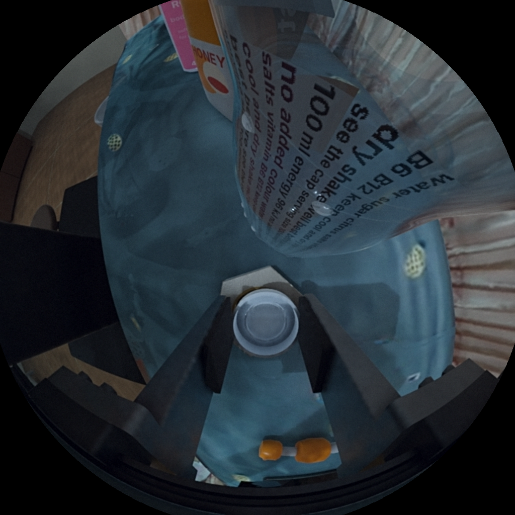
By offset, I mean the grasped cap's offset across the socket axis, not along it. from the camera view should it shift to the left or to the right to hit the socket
to the left
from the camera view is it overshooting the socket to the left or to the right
to the right
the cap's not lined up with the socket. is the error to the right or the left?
to the right
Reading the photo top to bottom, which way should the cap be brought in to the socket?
Toward the bottom
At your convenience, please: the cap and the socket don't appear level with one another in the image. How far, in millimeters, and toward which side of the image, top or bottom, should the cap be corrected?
Toward the bottom, 5.8 mm
